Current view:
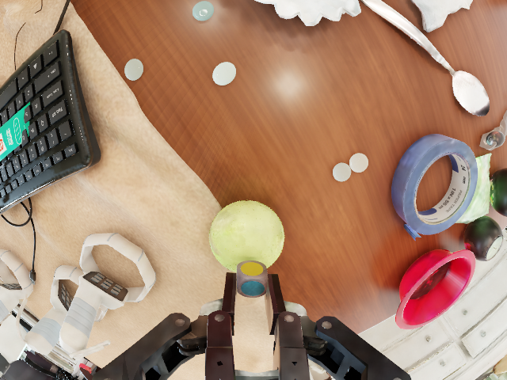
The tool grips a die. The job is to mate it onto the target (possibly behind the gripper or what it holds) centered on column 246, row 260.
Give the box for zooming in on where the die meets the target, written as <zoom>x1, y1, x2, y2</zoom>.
<zoom>200, 230, 300, 330</zoom>
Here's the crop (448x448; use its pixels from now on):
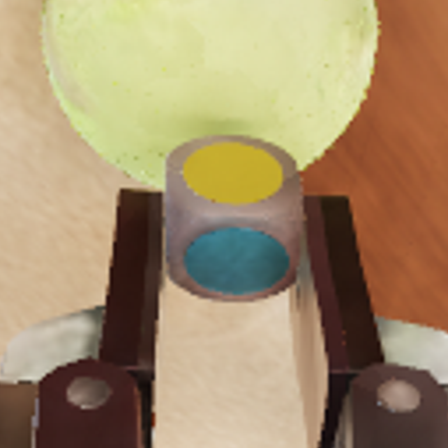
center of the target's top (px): (210, 135)
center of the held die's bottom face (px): (228, 178)
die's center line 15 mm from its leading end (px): (230, 244)
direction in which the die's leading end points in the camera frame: [-0.04, -0.37, 0.93]
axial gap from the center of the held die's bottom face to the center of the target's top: 0.013 m
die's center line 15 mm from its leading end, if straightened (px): (230, 243)
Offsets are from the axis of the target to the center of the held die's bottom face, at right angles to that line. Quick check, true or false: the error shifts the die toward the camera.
True
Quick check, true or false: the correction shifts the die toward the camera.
False
